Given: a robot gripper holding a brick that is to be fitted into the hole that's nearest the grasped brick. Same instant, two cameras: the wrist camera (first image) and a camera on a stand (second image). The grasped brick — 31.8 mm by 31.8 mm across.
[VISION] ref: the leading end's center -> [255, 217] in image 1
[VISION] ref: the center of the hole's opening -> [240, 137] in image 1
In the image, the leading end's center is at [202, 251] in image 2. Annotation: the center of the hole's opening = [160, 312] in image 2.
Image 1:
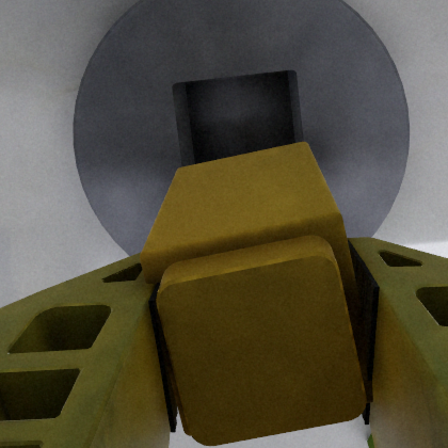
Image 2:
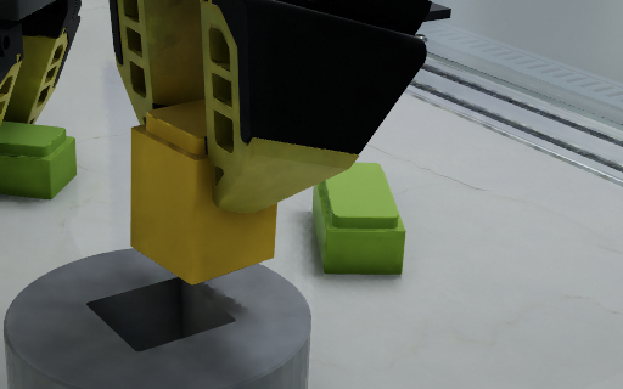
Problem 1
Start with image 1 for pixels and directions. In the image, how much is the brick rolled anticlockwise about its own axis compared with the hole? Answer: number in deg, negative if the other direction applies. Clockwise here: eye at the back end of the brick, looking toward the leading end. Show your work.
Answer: Across its leading end, its midline runs from [190, 231] to [321, 204]
Matched to the hole, that would run from [189, 224] to [322, 210]
So it's rolled about 6° anticlockwise
Final answer: +6
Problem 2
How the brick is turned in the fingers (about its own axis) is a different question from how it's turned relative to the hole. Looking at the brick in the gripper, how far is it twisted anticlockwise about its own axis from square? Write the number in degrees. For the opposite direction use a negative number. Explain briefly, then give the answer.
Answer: Across its leading end, its midline runs from [190, 231] to [321, 204]
Square in the fingers, that would run from [189, 220] to [322, 215]
So it's rolled about 10° anticlockwise
Final answer: +10
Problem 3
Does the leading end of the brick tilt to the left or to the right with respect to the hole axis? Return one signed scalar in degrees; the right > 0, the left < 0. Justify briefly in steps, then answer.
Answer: Leading end at [255, 217]
30 mm back along its center line: [259, 295]
If it were straight, that would be at [261, 291]
The difference has a component of 1.9 px to the left
At about 5.79 px/mm, that's 1.9 / 5.79 = 0.3 mm
Its back end leans asin(0.3 / 30) = 1° that way, so its leading end points to the right
Final answer: +1
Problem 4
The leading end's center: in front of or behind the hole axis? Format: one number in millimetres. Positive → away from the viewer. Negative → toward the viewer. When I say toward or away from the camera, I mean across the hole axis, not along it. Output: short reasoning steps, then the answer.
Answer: Image 1: leading end at [255, 217], hole at [240, 137]
Image 2: leading end at [202, 251], hole at [160, 312]
Let g be the gap along the axis, d the offset away from image 1's camera, and s the offset to the right in image 1
s ≈ 2.9 mm
In image 1 it looks 18.7 mm out along the axis: 0.25 g + 0.97 d - 0.04 s = 18.7
In image 2 it looks 18.0 mm out along the axis: 0.87 g + 0.21 d + 0.45 s = 18.0
Solving: g = 15.5 mm, d = 15.4 mm
Final answer: +15.4
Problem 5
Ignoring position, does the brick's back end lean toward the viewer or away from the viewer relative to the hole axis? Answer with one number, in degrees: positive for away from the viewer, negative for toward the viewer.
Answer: +1
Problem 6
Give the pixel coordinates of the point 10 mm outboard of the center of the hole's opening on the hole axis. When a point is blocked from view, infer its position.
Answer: [240, 147]
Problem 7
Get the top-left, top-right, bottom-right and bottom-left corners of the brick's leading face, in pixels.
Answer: [175, 168], [307, 140], [334, 266], [205, 292]
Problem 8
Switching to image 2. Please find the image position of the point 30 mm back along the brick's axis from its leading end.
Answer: [205, 159]
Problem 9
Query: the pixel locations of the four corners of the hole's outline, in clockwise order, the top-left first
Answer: [84, 303], [180, 276], [237, 320], [137, 352]
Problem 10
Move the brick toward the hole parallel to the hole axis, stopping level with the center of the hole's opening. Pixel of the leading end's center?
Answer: [202, 296]
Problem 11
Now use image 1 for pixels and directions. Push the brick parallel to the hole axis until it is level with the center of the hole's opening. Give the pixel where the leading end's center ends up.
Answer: [253, 193]
